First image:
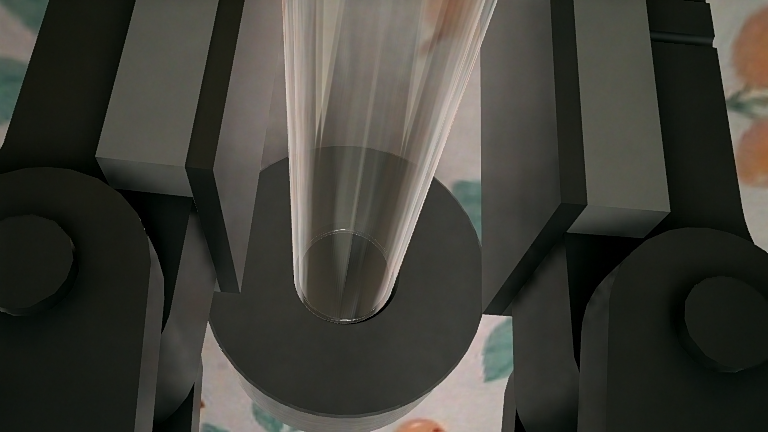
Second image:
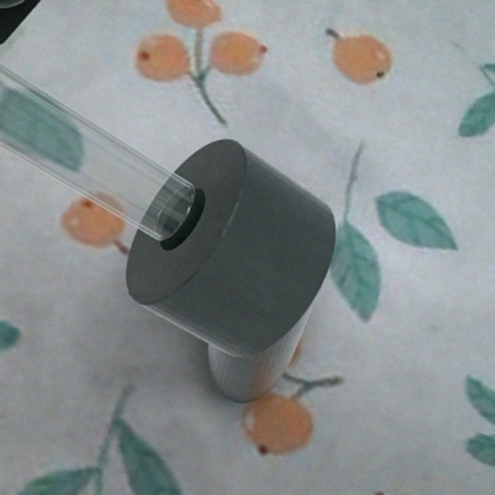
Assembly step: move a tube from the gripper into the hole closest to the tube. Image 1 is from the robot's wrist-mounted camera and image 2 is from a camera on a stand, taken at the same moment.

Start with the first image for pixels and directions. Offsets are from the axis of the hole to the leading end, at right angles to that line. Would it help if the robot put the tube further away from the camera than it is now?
Yes

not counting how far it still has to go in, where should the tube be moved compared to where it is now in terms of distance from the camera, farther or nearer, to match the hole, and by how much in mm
farther, 2.1 mm
